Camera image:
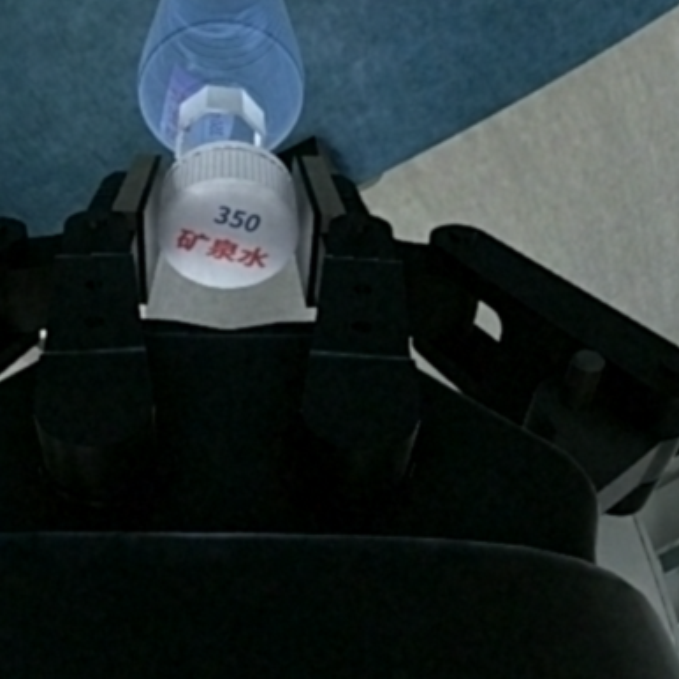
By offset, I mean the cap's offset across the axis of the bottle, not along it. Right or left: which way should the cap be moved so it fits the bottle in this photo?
left
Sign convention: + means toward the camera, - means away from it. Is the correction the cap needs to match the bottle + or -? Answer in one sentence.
The correction is -.
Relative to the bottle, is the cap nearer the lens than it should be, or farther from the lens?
Nearer
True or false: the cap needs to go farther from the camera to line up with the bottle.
True
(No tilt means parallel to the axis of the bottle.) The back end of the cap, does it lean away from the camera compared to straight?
No
